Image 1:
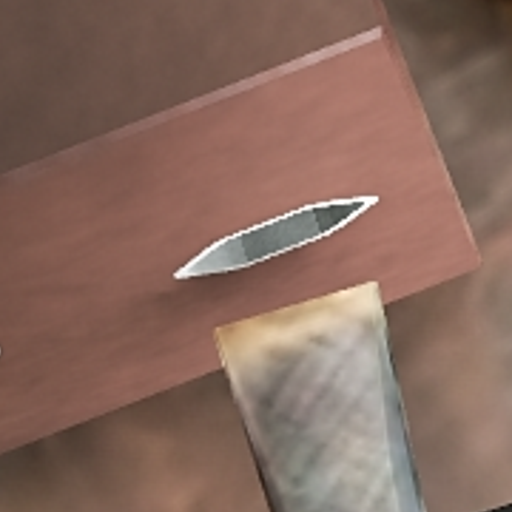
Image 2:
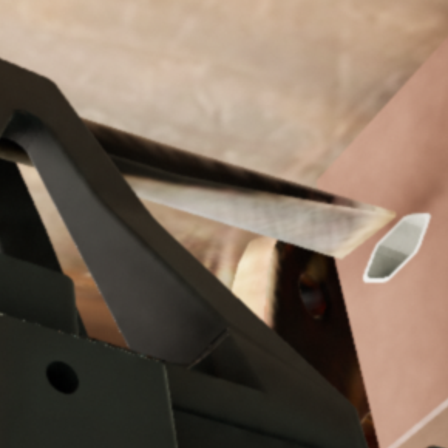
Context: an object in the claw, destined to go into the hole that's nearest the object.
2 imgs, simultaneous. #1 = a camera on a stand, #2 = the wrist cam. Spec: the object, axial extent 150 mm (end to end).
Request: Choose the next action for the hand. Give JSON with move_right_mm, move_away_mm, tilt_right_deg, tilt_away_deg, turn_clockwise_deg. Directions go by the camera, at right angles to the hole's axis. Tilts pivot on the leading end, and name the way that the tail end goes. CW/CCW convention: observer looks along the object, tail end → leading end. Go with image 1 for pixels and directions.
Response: {"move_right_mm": 0.4, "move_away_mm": -0.1, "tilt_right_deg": 3, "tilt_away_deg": 7, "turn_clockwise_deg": 0}
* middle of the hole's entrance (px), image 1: [276, 236]
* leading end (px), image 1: [295, 306]
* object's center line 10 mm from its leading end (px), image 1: [320, 401]
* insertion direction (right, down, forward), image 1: [-0.33, -0.85, 0.41]
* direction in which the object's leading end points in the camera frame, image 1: [-0.26, -0.81, 0.53]
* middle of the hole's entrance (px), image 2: [395, 248]
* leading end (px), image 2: [367, 235]
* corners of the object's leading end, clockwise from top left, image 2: [339, 254], [395, 210], [397, 216], [340, 260]
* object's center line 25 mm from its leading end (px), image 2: [267, 205]
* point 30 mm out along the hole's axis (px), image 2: [269, 201]
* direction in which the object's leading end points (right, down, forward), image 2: [0.83, 0.29, 0.48]
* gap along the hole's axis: 7.3 mm
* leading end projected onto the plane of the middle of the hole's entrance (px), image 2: [397, 246]
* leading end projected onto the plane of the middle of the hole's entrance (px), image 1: [272, 238]
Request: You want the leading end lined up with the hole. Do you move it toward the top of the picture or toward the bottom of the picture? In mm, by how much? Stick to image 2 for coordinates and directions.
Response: 0.4 mm down
